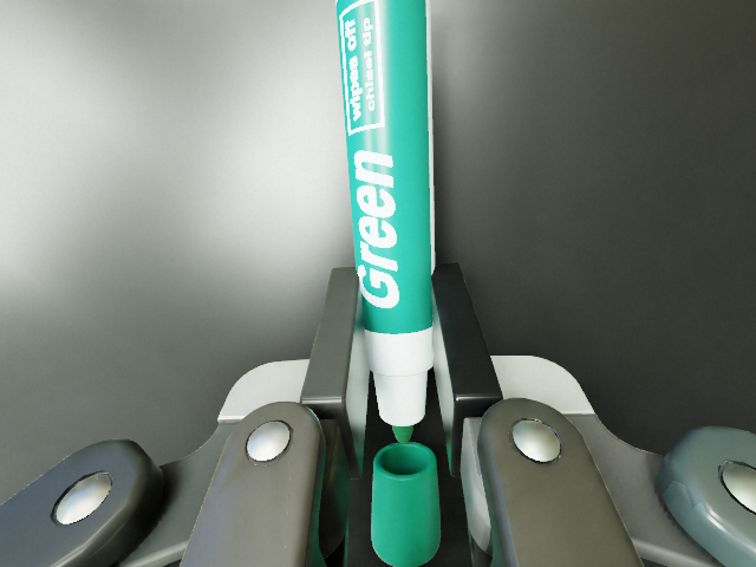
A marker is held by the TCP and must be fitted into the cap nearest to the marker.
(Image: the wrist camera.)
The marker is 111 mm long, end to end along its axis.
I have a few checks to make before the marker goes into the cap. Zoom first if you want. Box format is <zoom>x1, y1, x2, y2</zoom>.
<zoom>210, 220, 540, 550</zoom>
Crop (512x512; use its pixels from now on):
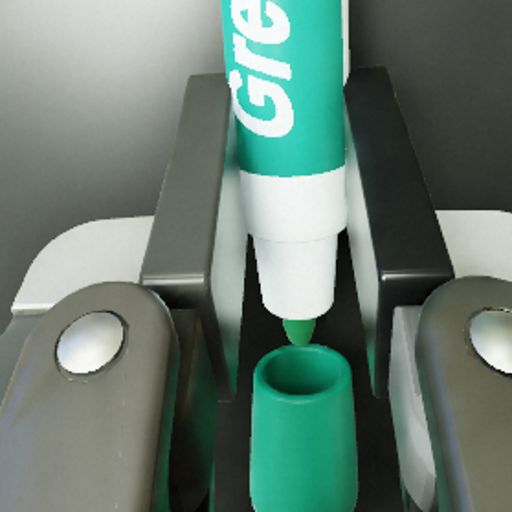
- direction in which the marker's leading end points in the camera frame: [0.06, 0.98, 0.19]
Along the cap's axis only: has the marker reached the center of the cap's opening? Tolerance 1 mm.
no
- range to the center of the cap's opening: 9.9 cm
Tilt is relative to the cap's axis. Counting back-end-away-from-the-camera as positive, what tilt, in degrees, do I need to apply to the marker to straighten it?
5 degrees
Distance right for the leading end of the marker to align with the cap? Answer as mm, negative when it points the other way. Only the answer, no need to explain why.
0.0
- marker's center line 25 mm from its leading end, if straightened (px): (288, 188)
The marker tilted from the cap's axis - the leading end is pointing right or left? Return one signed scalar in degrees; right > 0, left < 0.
-1
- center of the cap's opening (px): (301, 369)
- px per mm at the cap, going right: 6.0
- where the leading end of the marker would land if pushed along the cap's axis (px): (303, 381)
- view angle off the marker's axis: 54°
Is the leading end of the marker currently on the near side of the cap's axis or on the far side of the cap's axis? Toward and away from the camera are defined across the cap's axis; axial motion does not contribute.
near side
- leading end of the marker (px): (300, 340)
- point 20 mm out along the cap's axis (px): (293, 254)
